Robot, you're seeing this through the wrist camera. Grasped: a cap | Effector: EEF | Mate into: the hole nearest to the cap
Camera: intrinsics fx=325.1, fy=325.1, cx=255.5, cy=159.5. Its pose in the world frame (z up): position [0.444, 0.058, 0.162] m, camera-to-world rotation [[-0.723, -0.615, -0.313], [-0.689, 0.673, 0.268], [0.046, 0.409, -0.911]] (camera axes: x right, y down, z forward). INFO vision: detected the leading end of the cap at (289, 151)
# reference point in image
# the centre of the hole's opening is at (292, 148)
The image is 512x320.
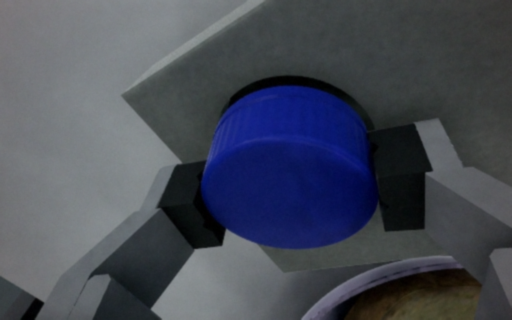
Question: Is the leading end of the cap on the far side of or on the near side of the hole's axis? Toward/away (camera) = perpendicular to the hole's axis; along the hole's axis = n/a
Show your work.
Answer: Leading end at (289, 151), hole at (292, 148)
Gap along the axis ≈ 4.8 mm
Pushed straight in, it lands at (292, 140)
Its miss has a component of 7.6 px to the near side
Scale that way ≈ 2.78 px/mm
Offset = 7.6 / 2.78 = 2.7 mm
Answer: Near side
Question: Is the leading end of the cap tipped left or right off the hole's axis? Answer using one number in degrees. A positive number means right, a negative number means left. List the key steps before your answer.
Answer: Leading end at (289, 151)
10 mm back along its center line: (287, 179)
If it were straight, that would be at (282, 178)
The difference has a component of 5.0 px right
At about 4.14 px/mm, that's 5.0 / 4.14 = 1.2 mm
Its back end leans asin(1.2 / 10) = 7° that way, so its leading end points left
Answer: -7
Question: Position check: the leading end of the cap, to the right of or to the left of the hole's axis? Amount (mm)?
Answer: Left, 0.6 mm
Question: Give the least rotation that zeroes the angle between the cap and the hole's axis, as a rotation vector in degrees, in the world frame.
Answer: [-3, 6, -3]
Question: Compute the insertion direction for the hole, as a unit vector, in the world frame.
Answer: [0.00, -0.41, -0.91]
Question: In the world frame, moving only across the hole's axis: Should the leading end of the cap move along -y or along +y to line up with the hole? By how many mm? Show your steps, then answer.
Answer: Move right ≈ 0.6 mm, along [-0.82, -0.52, 0.24]
Move to the far side ≈ 2.8 mm, along [-0.57, 0.75, -0.34]
y: 0.6 × -0.52 + 2.8 × 0.75 = 1.8 mm
Answer: +y, 1.8 mm
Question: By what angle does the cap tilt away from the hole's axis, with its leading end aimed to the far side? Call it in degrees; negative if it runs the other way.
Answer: -1
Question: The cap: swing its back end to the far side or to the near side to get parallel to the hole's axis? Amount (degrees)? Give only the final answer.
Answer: Near side, 1 degree
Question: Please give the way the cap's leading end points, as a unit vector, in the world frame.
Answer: [0.11, -0.36, -0.93]
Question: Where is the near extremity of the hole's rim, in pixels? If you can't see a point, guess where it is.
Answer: (311, 77)
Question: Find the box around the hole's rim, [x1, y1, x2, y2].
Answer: [216, 75, 377, 202]
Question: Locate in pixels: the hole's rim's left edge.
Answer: (216, 129)
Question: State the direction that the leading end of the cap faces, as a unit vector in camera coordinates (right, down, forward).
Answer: [0.13, -0.69, 0.72]
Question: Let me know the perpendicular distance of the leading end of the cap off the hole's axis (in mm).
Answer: 2.8 mm
